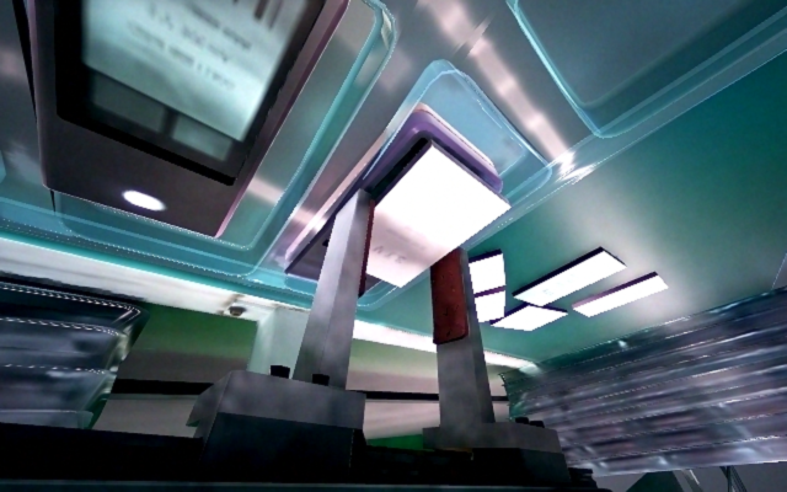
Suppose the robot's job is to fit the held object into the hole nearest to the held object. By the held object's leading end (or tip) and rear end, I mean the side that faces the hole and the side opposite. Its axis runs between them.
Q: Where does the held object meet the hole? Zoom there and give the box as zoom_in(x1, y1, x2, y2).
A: zoom_in(270, 40, 630, 400)
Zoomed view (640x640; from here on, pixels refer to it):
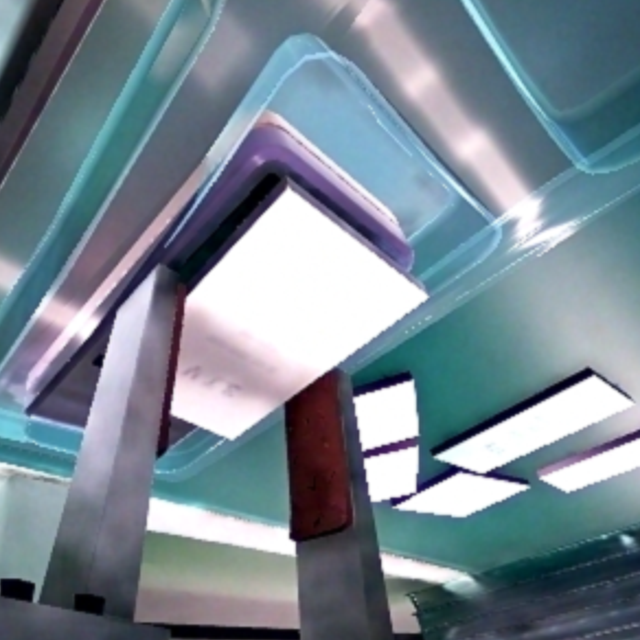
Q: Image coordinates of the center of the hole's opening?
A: [235, 318]
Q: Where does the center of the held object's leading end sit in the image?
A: [252, 331]
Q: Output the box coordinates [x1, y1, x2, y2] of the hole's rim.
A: [87, 167, 401, 407]
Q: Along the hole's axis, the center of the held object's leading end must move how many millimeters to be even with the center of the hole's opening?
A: 6.8 mm
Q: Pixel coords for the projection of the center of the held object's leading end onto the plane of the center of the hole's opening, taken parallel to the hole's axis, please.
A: [247, 310]
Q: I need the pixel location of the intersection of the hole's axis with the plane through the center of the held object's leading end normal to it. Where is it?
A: [240, 339]
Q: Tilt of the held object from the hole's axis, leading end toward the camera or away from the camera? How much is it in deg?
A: 6.1 degrees away
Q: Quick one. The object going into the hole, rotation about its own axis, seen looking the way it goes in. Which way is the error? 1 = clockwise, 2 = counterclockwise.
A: 2
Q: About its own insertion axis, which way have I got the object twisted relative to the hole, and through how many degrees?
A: Counterclockwise, through 1.7 degrees.
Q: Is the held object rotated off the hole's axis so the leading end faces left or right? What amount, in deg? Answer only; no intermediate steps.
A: 4.6 degrees right
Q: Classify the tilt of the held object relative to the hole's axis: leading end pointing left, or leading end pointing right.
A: Right
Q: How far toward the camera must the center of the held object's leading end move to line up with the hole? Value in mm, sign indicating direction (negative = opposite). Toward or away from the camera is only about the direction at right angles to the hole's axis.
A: -1.9
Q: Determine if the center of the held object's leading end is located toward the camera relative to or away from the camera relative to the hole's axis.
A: Toward
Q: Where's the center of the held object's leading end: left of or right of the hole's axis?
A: Right
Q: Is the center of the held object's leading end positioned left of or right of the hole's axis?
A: Right
